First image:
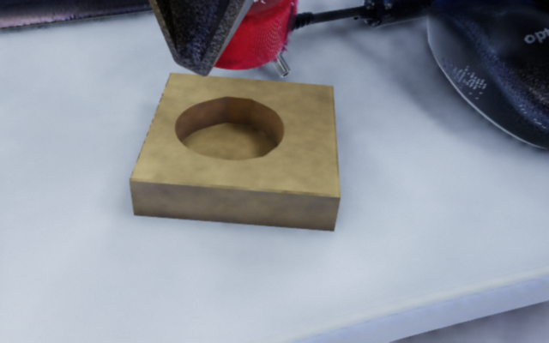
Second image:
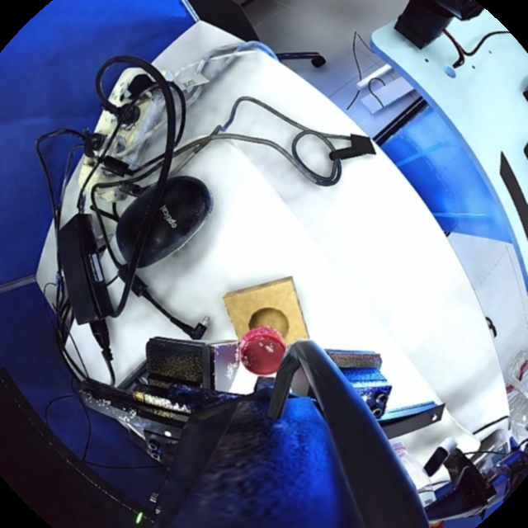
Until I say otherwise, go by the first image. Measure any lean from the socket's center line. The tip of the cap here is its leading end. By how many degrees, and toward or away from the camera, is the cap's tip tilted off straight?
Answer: 12 degrees, away from the camera.
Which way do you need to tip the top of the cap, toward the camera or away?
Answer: away
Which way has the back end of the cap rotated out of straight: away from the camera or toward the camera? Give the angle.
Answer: Toward the camera, 12°
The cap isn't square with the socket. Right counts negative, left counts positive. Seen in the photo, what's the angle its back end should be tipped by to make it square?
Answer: 5°
